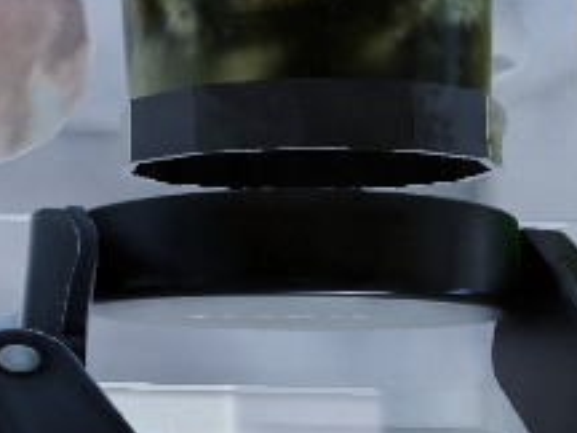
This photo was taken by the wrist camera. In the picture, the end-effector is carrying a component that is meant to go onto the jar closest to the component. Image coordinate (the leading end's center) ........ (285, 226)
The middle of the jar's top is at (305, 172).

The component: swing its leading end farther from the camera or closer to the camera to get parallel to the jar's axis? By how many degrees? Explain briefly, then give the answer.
If it were straight, the component would be seen about 86° from end-on
It's seen about 81° from end-on
Its back end leans 86 - 81 = 5° closer to the camera, so its leading end points farther from the camera
Answer: Closer, 5°
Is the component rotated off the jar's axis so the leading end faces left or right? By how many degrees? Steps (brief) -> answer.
Leading end at (285, 226)
10 mm back along its center line: (287, 300)
If it were straight, that would be at (287, 301)
The difference has a component of 0.6 px right
At about 7.64 px/mm, that's 0.6 / 7.64 = 0.1 mm
Its back end leans asin(0.1 / 10) = 1° that way, so its leading end points left
Answer: Left, 1°
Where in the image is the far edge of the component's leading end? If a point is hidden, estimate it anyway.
(287, 254)
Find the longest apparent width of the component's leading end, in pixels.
449 px
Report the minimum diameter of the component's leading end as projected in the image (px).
67 px
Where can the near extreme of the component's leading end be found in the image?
(282, 187)
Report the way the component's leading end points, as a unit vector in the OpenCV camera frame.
[0.03, -0.96, 0.27]
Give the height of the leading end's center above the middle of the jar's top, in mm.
8.0 mm
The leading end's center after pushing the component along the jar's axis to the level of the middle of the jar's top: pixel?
(284, 167)
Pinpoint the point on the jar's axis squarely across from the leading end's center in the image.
(306, 229)
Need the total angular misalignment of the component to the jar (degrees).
4°
